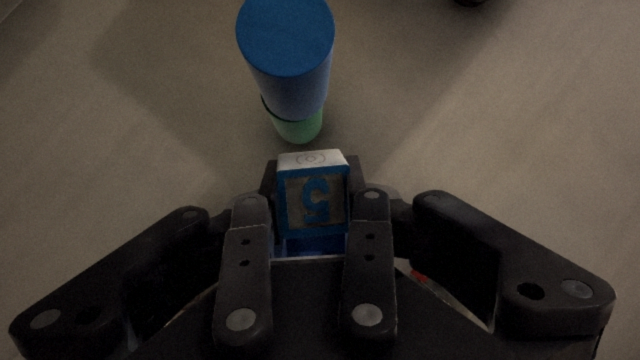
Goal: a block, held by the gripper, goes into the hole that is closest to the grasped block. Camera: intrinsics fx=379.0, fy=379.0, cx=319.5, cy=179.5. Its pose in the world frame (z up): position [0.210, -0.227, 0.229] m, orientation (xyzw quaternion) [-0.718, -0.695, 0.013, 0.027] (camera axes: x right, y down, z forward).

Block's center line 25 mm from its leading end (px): [311, 169]

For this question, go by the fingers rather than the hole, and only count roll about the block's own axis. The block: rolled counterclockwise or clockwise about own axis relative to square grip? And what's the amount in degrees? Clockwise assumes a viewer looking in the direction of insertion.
Counterclockwise, 5°

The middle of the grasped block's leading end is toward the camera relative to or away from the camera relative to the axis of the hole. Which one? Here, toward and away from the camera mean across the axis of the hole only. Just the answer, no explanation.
Toward

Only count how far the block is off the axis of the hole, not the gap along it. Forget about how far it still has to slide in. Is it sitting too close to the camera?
Yes

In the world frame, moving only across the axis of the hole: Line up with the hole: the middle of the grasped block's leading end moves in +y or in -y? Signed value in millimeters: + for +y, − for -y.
-0.3
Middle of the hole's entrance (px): [315, 244]

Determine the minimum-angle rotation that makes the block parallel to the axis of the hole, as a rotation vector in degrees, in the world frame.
[-2, 13, -2]

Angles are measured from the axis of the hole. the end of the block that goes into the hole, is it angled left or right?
right

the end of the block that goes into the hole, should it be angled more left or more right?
left
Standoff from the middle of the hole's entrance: 14.9 mm

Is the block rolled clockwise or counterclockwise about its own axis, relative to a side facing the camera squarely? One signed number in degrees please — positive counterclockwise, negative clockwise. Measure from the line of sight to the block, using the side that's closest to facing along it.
2
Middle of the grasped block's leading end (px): [315, 222]

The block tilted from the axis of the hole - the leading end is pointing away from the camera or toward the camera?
Toward

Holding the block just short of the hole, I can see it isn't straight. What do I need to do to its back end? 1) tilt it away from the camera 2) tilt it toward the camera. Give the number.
2

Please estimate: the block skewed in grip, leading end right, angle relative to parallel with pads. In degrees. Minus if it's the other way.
1

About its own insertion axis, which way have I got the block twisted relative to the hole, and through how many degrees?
Counterclockwise, through 4 degrees.

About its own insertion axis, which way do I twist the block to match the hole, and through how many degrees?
Clockwise, through 4 degrees.
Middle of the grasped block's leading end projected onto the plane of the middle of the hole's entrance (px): [316, 247]
